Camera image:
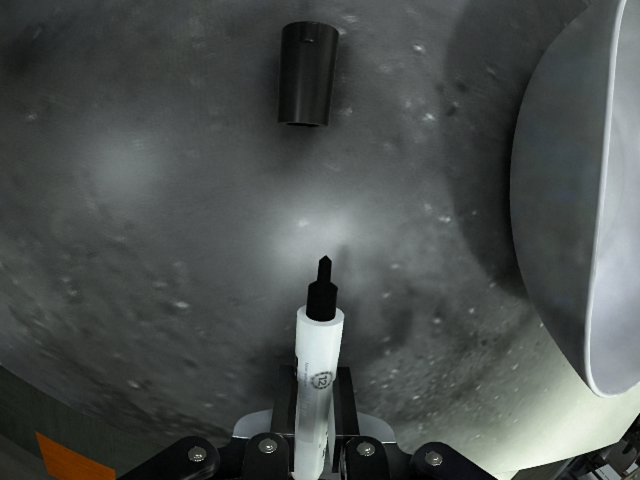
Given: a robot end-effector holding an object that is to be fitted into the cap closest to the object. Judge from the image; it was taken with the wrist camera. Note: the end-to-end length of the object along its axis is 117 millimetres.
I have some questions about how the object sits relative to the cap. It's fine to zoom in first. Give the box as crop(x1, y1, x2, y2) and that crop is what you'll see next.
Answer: crop(200, 60, 510, 370)
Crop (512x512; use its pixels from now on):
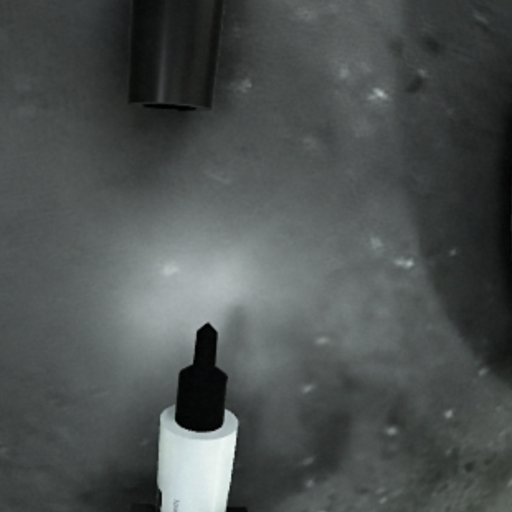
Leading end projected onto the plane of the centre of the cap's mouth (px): (224, 107)
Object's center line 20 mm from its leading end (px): (199, 415)
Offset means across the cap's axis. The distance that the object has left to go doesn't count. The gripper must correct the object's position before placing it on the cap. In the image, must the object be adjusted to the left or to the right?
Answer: To the left
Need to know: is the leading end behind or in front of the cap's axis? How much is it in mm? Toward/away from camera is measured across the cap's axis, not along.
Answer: Can't tell exactly from this view: somewhere between 11.0 mm in front and 2.0 mm behind. A closer look or another angle would help.
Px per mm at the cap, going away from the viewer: 0.5
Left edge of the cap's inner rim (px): (141, 105)
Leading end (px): (208, 321)
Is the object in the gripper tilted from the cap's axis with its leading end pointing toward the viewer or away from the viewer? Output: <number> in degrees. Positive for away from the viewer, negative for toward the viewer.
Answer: -1
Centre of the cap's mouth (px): (169, 107)
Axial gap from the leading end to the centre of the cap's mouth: 39.5 mm
